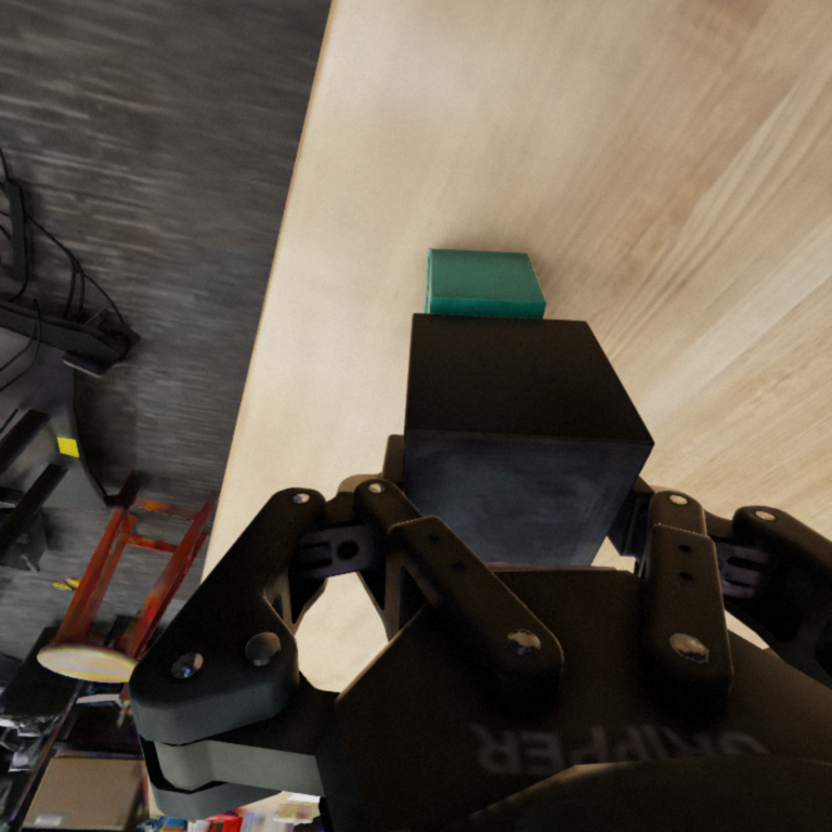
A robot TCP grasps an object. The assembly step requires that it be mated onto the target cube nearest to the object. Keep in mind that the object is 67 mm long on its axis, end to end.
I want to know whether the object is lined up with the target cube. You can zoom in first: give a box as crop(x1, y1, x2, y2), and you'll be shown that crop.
crop(240, 200, 670, 630)
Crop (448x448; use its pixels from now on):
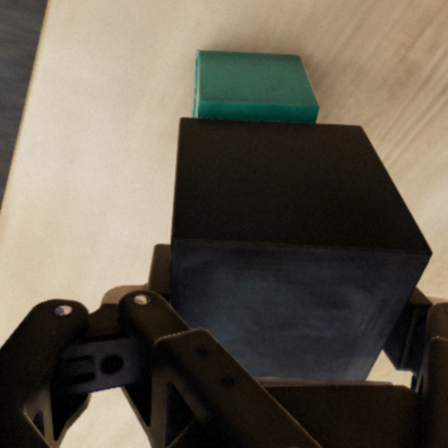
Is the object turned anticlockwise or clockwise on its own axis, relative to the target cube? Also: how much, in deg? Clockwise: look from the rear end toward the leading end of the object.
0°
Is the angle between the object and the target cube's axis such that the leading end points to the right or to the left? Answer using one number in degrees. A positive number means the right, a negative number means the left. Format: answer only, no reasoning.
-1
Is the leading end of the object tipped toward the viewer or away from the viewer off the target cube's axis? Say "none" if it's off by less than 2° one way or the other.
Away
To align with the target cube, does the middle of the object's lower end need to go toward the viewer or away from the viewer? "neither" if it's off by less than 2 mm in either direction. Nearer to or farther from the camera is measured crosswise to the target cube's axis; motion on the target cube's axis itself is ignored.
Toward
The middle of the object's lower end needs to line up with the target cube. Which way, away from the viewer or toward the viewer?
Toward
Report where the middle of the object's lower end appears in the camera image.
(257, 194)
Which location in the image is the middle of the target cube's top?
(251, 155)
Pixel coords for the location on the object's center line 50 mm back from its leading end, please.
(272, 285)
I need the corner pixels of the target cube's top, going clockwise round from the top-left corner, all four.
(197, 99), (321, 105), (295, 202), (191, 197)
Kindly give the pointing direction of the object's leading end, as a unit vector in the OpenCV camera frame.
[0.03, -0.64, 0.77]
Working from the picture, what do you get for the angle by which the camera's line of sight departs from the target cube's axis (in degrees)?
35°
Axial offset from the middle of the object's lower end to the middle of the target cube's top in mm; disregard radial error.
6 mm
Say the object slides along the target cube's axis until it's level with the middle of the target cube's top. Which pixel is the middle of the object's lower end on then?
(256, 185)
